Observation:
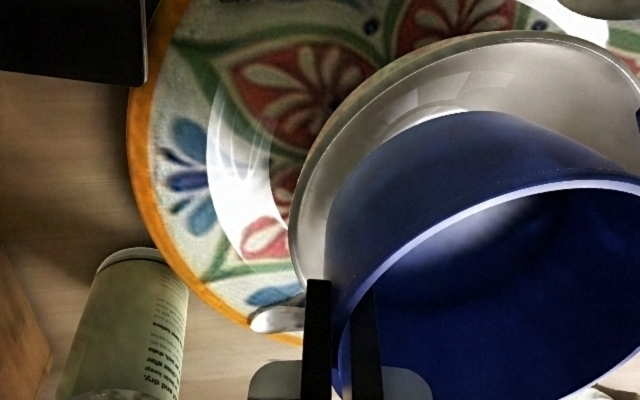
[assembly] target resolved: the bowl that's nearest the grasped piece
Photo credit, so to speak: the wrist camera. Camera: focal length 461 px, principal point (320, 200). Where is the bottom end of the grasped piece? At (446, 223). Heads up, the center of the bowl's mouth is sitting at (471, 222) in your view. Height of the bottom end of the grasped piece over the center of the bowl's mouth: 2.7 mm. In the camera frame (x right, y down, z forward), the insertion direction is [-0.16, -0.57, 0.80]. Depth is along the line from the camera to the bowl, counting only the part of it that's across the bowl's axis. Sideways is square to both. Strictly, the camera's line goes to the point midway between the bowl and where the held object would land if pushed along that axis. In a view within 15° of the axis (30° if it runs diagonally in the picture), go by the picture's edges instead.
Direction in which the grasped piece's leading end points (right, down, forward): [-0.14, -0.59, 0.80]
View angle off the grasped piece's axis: 46 deg
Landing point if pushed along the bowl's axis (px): (444, 218)
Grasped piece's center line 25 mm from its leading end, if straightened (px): (475, 269)

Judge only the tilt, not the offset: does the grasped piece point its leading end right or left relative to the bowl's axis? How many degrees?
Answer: 1 deg right

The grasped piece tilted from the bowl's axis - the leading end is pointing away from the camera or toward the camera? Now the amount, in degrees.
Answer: 0 deg

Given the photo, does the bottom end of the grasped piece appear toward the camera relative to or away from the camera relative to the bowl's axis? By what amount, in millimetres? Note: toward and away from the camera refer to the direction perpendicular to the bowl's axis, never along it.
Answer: 9.0 mm toward

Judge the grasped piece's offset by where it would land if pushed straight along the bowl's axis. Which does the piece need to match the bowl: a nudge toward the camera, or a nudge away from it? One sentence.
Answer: It needs a nudge away from the camera.

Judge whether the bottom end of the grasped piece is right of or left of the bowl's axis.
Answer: Left

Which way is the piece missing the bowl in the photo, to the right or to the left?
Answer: It's missing it to the left.
